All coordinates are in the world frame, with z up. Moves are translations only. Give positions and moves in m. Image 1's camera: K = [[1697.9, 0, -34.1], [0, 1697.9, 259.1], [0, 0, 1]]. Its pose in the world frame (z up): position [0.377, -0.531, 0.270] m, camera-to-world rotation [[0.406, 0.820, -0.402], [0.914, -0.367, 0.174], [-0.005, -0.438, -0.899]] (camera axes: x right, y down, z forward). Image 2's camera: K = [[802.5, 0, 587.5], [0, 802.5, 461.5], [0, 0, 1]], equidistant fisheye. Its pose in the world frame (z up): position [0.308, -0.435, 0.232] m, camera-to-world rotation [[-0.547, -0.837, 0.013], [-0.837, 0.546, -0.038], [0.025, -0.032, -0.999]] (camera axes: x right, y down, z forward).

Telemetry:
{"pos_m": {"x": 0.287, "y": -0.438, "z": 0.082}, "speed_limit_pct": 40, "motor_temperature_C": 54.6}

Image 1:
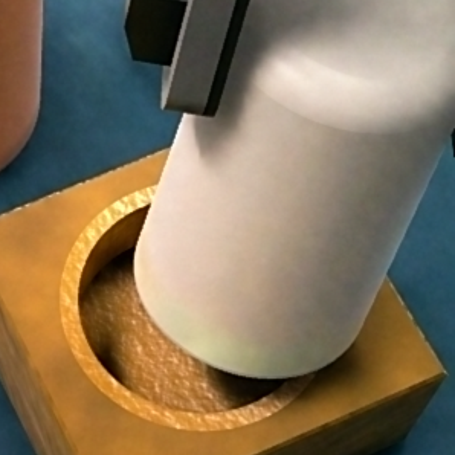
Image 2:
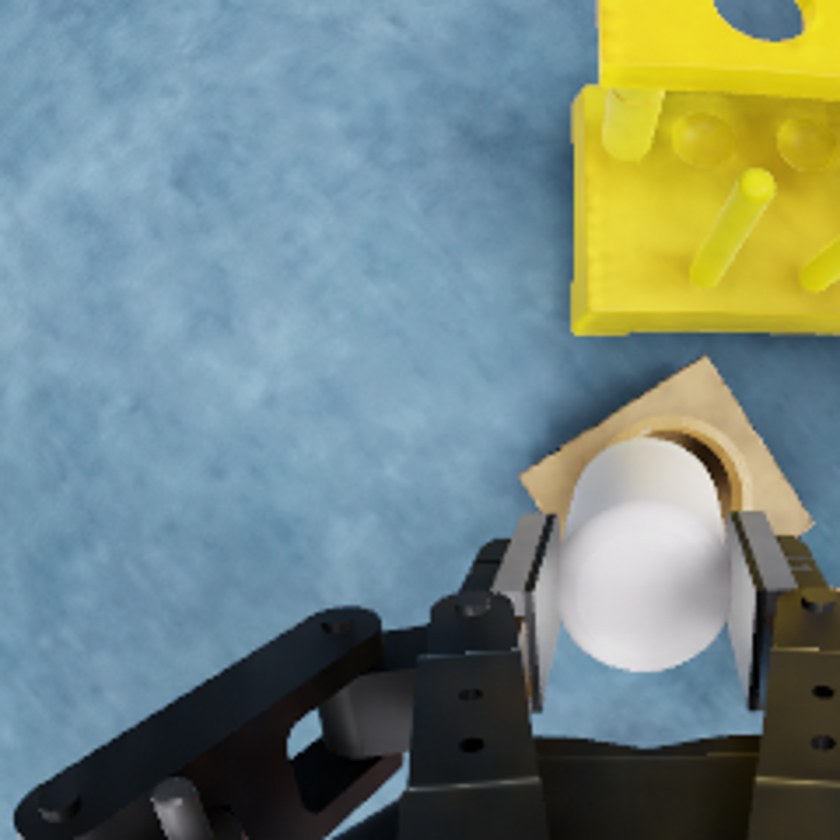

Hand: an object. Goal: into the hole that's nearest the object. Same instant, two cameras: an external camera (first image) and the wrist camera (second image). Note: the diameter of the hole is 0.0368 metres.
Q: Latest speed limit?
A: 40%

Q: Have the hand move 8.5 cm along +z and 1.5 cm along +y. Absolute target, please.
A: {"x": 0.287, "y": -0.423, "z": 0.167}

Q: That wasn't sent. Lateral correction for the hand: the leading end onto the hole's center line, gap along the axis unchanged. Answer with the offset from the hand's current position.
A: {"x": -0.002, "y": -0.008, "z": 0.000}
